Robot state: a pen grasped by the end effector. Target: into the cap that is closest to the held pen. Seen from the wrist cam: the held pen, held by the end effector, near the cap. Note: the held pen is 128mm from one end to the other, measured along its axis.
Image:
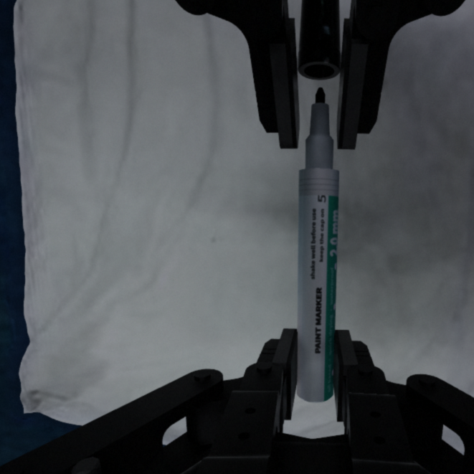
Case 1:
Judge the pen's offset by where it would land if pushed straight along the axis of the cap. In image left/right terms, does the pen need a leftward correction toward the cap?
Yes
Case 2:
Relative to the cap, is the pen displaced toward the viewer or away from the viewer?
Away from the viewer
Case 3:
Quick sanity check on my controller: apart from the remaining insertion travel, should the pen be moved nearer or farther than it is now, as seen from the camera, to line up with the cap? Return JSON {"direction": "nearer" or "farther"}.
{"direction": "nearer"}
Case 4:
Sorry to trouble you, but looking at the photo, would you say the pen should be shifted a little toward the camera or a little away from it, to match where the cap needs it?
toward
